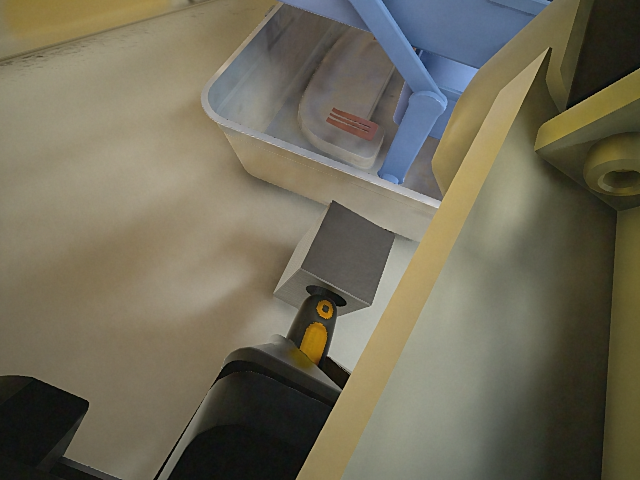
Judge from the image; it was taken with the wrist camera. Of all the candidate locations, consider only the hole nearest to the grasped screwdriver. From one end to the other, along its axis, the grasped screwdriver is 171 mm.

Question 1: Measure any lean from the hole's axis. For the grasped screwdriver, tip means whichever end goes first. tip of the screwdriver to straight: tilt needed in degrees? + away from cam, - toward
-12°
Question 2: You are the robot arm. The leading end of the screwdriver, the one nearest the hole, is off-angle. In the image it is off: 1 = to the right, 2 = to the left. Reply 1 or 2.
2
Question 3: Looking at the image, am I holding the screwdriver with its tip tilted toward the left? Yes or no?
Yes
